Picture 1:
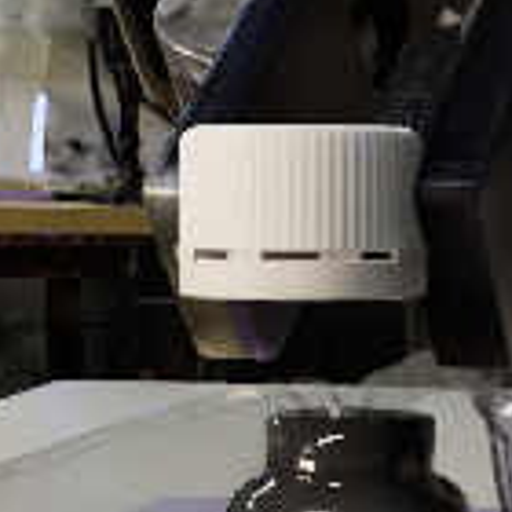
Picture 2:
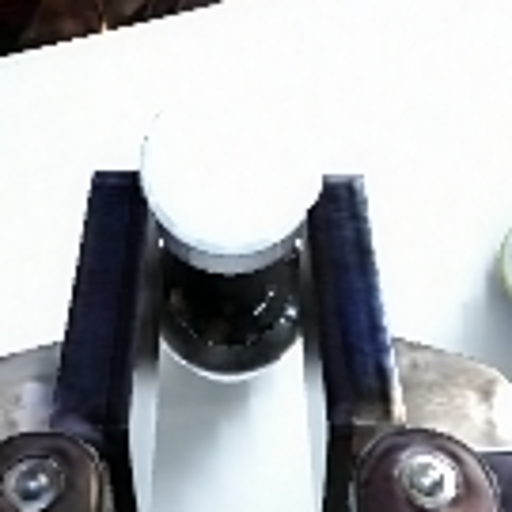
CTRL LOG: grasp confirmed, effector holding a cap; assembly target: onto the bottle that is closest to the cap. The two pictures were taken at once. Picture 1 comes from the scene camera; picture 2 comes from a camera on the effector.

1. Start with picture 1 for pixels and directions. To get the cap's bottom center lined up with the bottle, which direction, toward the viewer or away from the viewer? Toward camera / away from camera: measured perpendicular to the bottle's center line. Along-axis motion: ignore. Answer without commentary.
Away

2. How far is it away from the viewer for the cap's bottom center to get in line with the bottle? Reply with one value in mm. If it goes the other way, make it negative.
+9.8

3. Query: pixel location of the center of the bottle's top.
[350, 416]

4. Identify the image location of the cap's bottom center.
[303, 294]

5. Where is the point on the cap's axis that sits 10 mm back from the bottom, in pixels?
[302, 176]

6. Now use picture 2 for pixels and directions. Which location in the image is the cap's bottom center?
[229, 188]

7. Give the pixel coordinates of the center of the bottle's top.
[229, 283]

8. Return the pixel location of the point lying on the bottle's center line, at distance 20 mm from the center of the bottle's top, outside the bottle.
[229, 266]

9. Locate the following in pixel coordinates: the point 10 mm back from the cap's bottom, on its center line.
[230, 172]

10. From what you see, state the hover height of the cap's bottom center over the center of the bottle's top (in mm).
11.8

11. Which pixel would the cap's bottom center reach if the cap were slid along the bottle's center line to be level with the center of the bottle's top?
[229, 205]

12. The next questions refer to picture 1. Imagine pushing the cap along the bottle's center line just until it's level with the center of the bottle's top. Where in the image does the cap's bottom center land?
[304, 429]

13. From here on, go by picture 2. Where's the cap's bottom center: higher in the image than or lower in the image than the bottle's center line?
Higher
